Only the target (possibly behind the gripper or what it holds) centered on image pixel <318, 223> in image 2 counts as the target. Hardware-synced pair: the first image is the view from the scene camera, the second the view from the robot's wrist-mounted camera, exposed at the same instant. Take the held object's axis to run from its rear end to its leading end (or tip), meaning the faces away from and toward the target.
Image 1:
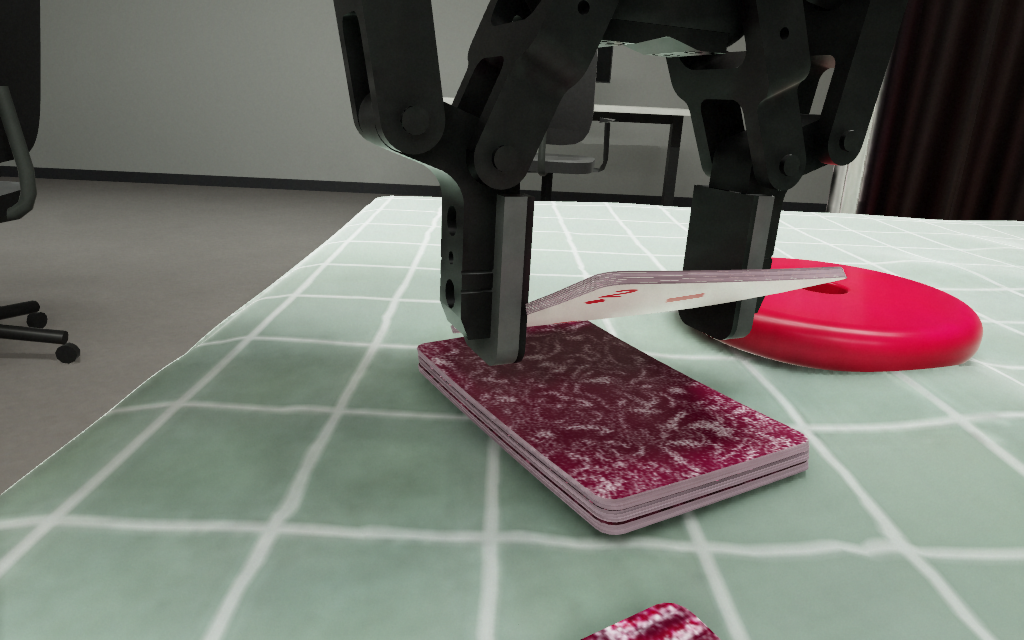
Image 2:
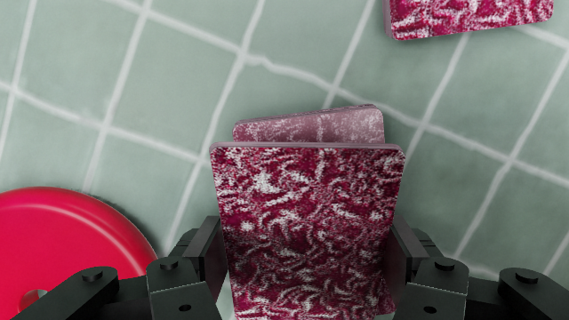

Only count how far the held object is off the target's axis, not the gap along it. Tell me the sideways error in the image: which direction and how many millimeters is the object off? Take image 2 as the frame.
Left, 6.0 mm
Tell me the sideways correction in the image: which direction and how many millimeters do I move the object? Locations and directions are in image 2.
Right, 6.0 mm
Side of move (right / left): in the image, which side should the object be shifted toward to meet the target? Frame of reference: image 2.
Right
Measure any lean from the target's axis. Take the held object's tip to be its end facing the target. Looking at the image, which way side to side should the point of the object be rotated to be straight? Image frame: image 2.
Left
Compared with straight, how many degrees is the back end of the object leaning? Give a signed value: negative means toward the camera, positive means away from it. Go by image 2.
+24°
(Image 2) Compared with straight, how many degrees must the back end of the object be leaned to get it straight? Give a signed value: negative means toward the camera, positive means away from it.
-24°
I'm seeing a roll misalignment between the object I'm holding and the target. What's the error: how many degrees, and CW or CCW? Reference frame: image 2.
6° CW
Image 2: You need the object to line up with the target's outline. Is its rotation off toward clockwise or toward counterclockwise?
It's off toward clockwise.
